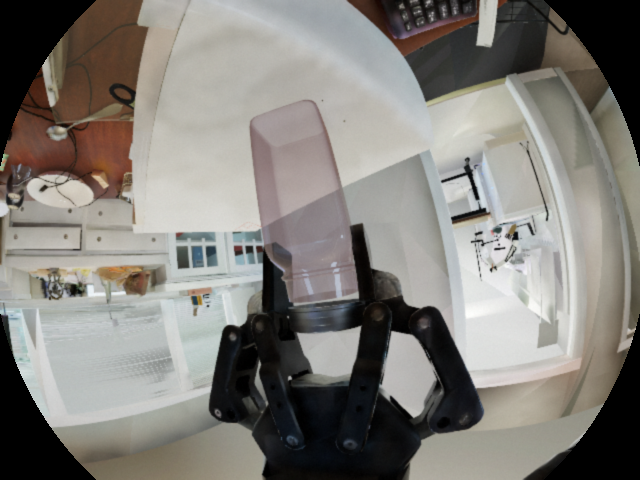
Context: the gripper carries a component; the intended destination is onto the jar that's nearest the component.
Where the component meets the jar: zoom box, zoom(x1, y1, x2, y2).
zoom(270, 250, 400, 380)
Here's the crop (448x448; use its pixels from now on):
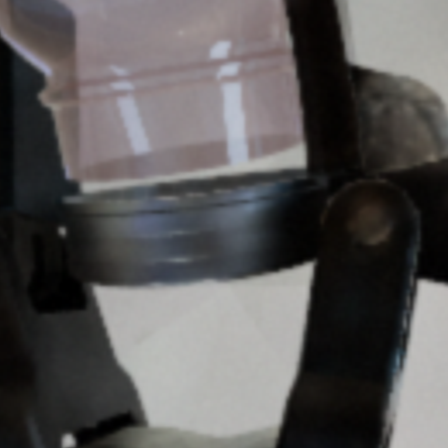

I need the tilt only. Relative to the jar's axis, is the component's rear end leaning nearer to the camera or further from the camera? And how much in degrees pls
Nearer, 5 deg

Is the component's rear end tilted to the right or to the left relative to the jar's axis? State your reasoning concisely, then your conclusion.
Leading end at [194, 184]
10 mm back along its center line: [201, 248]
If it were straight, that would be at [204, 246]
The difference has a component of 2.8 px to the left
At about 6.5 px/mm, that's 2.8 / 6.5 = 0.4 mm
Its rear end leans asin(0.4 / 10) = 2° that way, so its leading end points to the right
Answer: Left
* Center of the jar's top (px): [188, 157]
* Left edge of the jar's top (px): [66, 175]
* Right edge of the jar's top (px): [309, 136]
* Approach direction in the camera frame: [-0.16, -0.98, 0.13]
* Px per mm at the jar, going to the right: 6.6
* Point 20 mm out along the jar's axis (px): [208, 282]
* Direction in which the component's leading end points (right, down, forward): [-0.12, -0.97, 0.22]
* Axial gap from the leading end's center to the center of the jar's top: 4.6 mm
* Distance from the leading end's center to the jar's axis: 1.7 mm
